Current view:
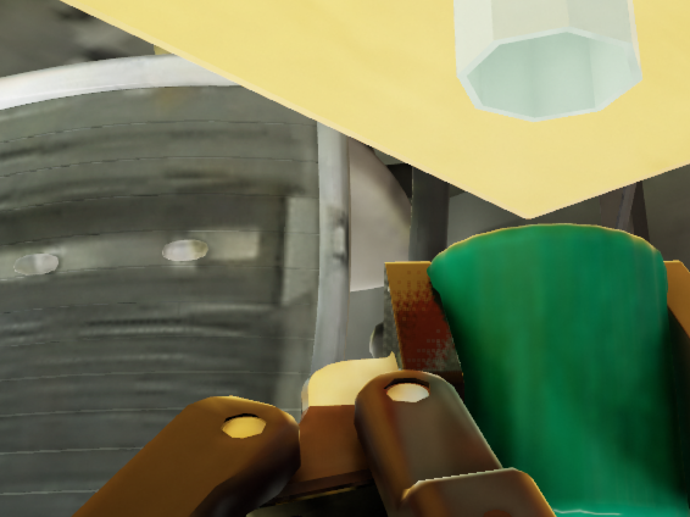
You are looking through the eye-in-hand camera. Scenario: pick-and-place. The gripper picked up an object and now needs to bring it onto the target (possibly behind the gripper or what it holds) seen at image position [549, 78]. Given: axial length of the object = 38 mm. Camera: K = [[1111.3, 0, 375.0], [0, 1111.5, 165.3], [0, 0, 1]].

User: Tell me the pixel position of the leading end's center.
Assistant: (543, 264)

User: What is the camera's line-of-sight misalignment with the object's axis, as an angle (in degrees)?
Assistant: 70°

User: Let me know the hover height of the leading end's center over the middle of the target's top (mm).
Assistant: 29.9 mm

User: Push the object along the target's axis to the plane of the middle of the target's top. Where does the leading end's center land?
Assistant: (528, 87)

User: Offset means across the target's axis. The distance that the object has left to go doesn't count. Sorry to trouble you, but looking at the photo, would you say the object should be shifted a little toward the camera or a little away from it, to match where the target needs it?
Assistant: toward

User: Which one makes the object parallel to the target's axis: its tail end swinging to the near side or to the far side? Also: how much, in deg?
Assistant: Near side, 1°

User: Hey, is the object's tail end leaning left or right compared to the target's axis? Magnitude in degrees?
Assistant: Left, 1°
